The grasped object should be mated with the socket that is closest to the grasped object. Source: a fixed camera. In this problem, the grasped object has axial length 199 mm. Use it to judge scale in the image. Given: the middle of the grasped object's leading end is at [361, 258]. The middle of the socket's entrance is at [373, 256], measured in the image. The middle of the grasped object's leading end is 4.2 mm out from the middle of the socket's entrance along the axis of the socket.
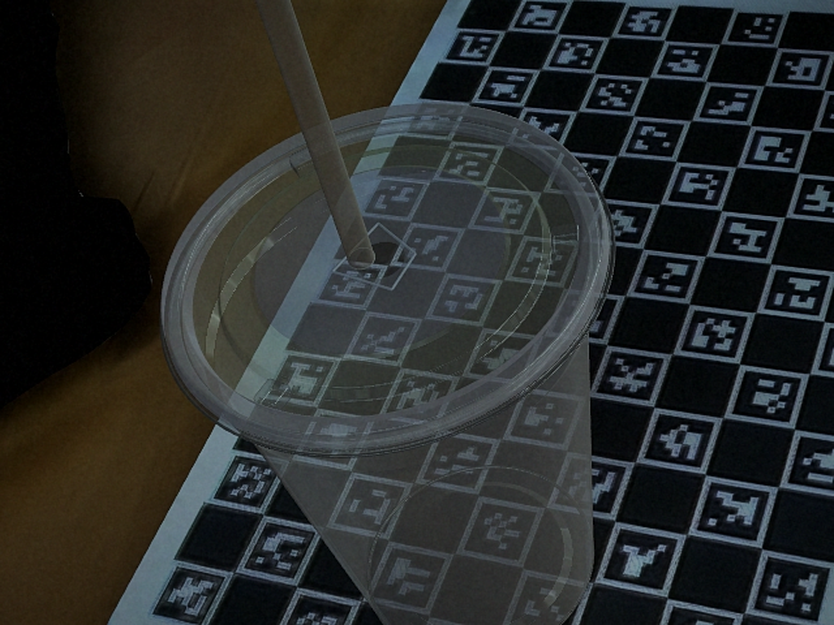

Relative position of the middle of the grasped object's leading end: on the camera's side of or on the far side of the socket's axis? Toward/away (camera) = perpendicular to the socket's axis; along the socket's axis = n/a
Camera's side

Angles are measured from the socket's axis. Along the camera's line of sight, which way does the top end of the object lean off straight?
Toward the camera

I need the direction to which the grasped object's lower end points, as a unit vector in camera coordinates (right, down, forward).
[0.17, 0.56, 0.81]
